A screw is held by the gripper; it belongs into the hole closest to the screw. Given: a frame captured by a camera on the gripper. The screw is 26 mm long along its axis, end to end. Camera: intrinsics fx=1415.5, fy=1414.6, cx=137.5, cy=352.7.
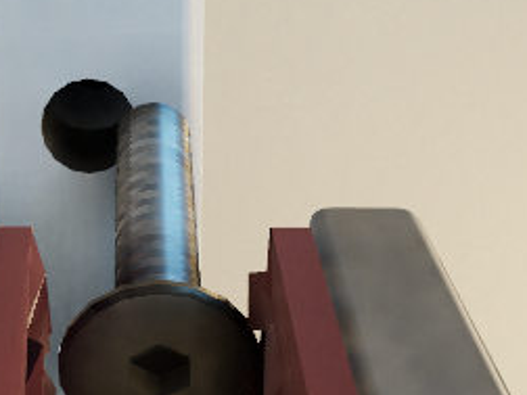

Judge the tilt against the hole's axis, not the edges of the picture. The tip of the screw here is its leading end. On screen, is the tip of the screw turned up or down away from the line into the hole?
up
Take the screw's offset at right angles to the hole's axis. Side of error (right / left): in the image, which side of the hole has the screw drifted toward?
Right
